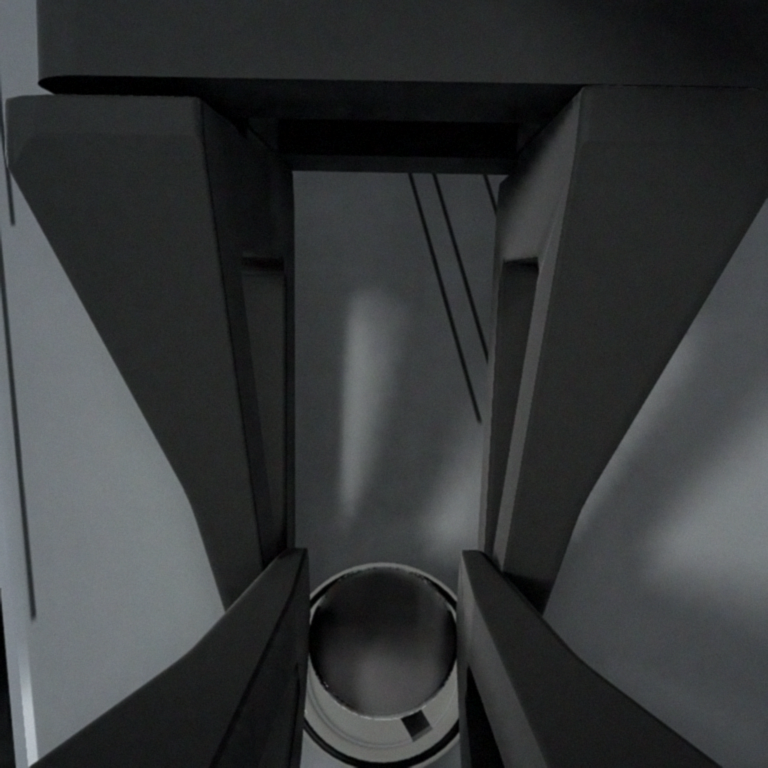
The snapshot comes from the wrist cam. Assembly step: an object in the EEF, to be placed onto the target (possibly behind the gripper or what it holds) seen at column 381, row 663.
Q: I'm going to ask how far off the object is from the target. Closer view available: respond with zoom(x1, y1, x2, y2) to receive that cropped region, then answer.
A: zoom(230, 428, 570, 768)
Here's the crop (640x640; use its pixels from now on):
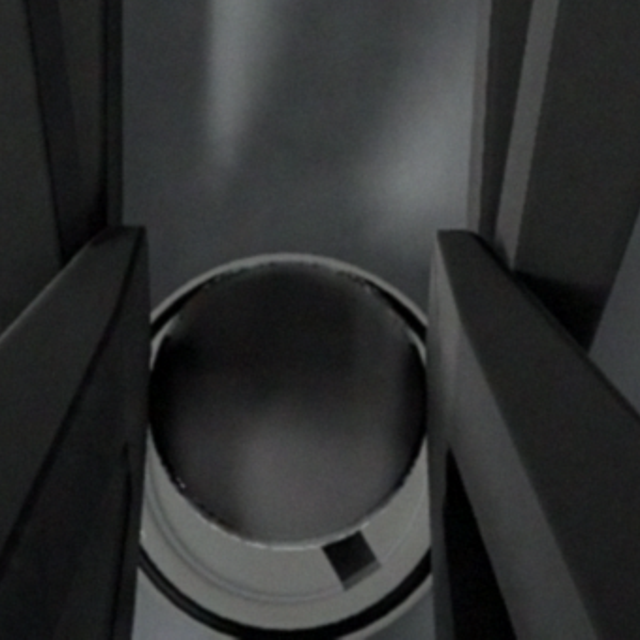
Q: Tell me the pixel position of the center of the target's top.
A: x=285, y=444
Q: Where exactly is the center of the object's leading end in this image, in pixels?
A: x=288, y=402
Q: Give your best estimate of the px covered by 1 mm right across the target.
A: 13.6
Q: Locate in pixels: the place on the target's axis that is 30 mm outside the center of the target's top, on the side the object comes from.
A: x=280, y=432
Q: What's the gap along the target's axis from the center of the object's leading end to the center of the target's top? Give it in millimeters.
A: Can't tell exactly when looking along the axis: about 0 to 9 mm. A side view would settle it.
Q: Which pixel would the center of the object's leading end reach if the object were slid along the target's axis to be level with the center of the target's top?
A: x=288, y=404
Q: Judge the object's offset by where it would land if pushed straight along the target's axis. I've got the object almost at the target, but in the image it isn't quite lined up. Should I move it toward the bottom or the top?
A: bottom
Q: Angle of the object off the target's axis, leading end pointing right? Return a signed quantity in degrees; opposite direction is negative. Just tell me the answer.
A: -1
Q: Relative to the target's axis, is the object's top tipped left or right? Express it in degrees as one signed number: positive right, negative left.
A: 1
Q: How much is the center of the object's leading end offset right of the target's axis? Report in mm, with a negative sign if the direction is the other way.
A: 0.2
